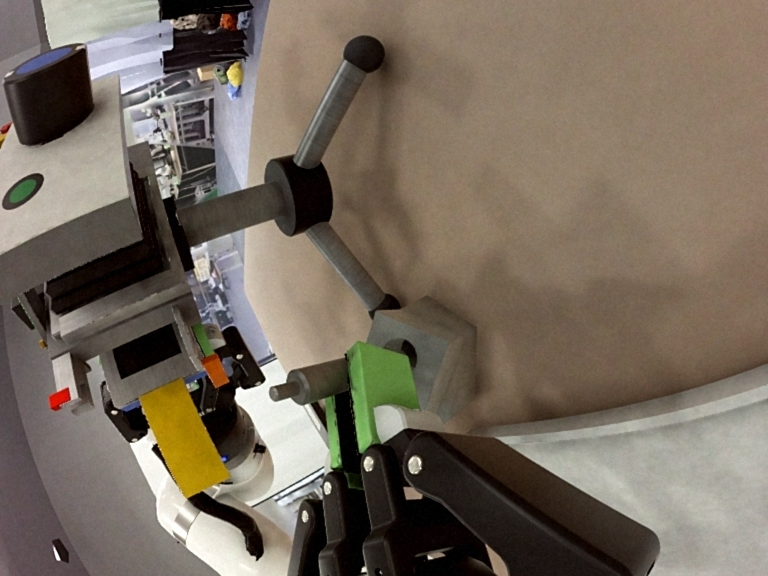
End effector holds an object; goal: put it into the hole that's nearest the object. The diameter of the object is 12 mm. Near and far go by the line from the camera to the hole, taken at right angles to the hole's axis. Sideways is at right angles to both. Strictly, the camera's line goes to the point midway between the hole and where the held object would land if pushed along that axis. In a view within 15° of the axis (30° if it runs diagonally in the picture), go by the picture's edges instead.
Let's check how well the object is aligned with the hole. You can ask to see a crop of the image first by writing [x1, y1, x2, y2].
[360, 320, 460, 420]
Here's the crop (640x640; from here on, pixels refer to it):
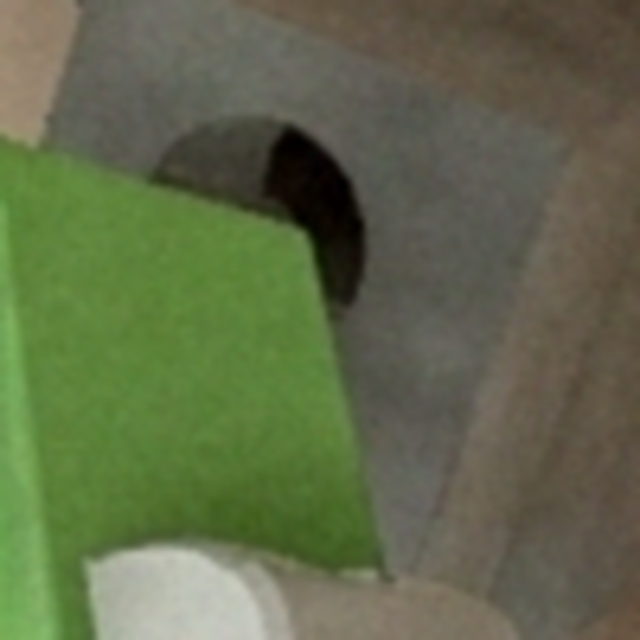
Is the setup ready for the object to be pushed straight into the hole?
No. Swing the object's back end 9 degrees nearer to the camera, pivoting on its leading end. Shift the object 2.8 mm further from the camera. Then slide it straight in.
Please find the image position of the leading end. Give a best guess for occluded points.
(272, 230)
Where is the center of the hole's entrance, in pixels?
(249, 238)
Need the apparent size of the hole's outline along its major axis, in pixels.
251 px
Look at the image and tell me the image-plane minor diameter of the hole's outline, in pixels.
224 px
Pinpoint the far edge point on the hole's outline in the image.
(145, 272)
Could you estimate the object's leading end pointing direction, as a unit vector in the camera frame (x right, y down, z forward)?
[0.60, -0.02, 0.80]
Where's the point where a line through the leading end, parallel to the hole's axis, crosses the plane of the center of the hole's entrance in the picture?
(283, 227)
